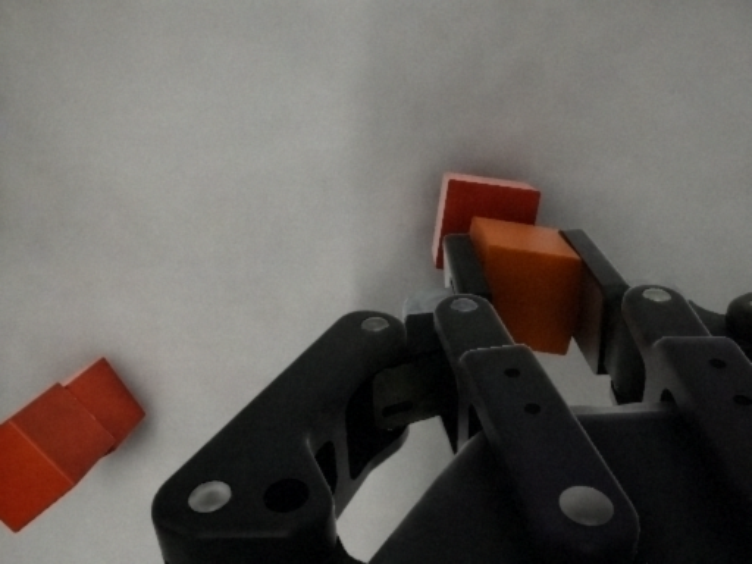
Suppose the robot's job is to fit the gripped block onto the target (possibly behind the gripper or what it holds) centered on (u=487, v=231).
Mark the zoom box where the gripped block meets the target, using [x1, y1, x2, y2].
[380, 140, 690, 450]
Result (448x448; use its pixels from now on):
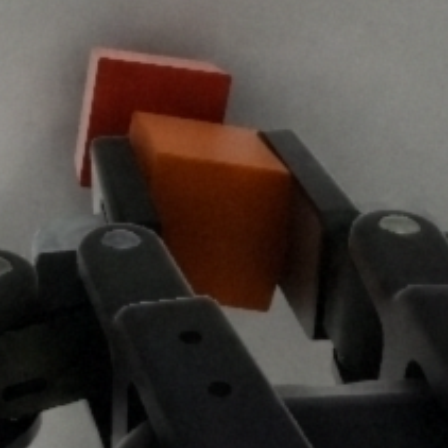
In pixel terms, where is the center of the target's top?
(154, 132)
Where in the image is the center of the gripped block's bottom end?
(184, 183)
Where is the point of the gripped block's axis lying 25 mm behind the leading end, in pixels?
(213, 235)
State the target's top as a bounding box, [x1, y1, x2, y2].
[78, 56, 234, 205]
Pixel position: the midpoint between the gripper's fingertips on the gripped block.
(188, 180)
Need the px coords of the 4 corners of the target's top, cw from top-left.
(98, 56), (234, 74), (209, 205), (78, 188)
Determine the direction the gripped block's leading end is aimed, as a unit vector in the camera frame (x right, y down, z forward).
[0.00, -0.37, 0.93]
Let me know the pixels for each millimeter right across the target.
5.2
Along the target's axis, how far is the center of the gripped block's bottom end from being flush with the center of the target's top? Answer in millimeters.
Can't tell exactly when looking along the axis: roughly 0 to 11 mm. A look from the side would help.
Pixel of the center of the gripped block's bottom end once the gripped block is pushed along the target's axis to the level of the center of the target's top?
(181, 179)
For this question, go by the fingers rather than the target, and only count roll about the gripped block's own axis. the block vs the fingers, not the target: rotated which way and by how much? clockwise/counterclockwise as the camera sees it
clockwise, 12°
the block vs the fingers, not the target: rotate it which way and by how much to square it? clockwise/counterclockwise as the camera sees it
counterclockwise, 12°
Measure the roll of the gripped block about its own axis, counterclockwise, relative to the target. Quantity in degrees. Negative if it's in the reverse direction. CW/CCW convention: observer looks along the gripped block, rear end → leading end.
-2
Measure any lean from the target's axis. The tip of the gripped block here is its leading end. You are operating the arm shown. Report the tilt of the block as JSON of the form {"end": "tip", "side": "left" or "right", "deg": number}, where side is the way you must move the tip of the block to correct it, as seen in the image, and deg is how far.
{"end": "tip", "side": "right", "deg": 3}
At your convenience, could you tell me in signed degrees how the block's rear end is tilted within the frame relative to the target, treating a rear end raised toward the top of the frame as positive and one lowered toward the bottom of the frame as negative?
-7°
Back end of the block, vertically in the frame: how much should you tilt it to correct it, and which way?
7°, up
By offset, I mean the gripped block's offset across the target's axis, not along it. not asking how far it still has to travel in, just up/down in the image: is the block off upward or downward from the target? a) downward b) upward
a
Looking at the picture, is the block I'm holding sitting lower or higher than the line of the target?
lower
